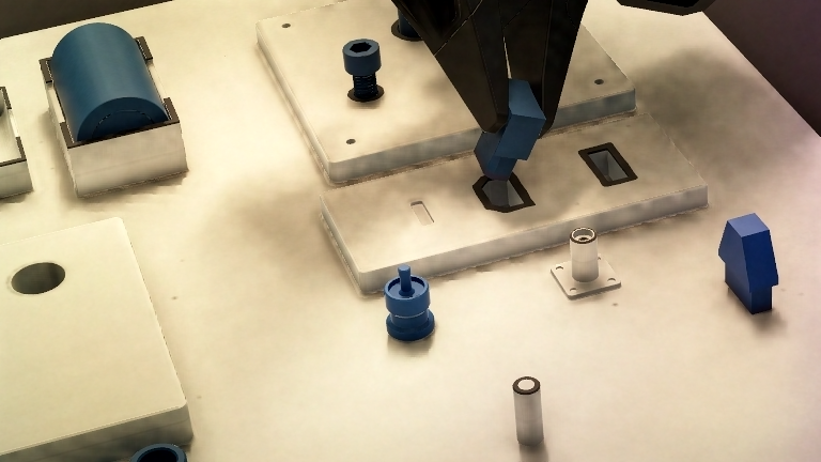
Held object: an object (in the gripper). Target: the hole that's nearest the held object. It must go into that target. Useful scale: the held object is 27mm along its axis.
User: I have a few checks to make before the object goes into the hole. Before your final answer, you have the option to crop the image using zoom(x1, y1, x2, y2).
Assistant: zoom(430, 70, 590, 230)
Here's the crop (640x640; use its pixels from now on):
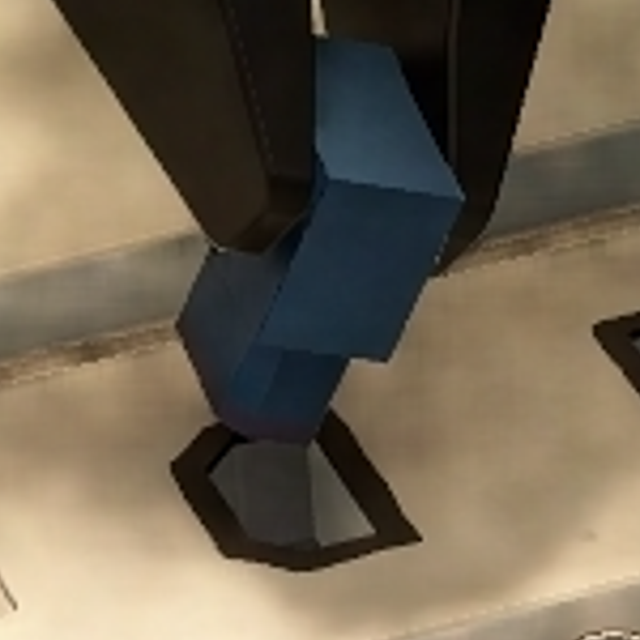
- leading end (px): (238, 378)
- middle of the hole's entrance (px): (285, 489)
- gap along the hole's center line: 10 mm
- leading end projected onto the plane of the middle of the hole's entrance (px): (247, 477)
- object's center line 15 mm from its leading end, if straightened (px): (225, 220)

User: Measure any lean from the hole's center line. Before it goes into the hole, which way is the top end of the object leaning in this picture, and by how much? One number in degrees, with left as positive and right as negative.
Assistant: -25°

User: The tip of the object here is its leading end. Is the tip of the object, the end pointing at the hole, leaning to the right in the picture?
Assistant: No

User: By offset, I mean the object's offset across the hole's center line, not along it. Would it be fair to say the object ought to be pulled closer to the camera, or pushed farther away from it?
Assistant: pulled

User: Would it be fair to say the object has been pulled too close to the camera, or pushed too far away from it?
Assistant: pushed
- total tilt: 25 degrees
